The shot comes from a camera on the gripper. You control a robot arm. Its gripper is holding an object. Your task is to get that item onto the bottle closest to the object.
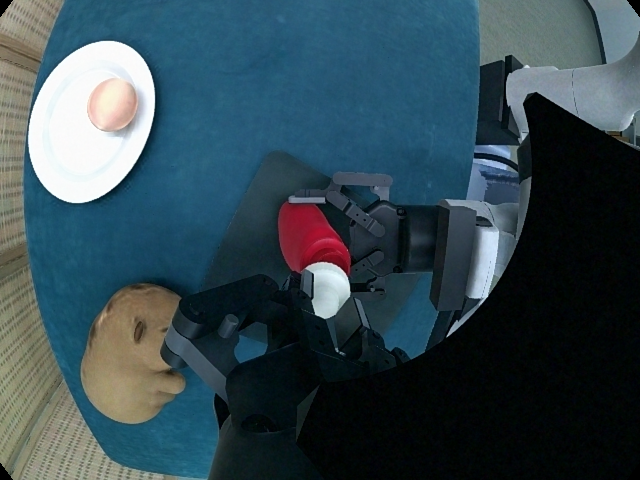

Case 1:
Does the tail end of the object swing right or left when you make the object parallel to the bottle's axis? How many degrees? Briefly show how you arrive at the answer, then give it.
Leading end at [322, 286]
30 mm back along its center line: [323, 307]
If it were straight, that would be at [335, 306]
The difference has a component of 11.9 px left
At about 1.54 px/mm, that's 11.9 / 1.54 = 7.7 mm
Its tail end leans asin(7.7 / 30) = 15° that way, so its leading end points right
Answer: 15° right

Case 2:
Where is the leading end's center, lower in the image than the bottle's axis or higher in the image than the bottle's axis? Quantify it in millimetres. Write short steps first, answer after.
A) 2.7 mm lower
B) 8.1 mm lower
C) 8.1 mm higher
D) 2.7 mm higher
Leading end at [322, 286], bottle at [331, 271]
Gap along the axis ≈ 7.5 mm
Pushed straight on, it lands at [319, 282]
Its miss has a component of 9.9 px down in the image
Scale that way ≈ 1.22 px/mm
Offset = 9.9 / 1.22 = 8.1 mm
Answer: B
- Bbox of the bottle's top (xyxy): [312, 252, 350, 289]
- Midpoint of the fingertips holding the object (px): [324, 299]
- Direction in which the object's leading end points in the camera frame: [-0.01, -0.28, 0.96]
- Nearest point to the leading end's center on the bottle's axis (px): [334, 275]
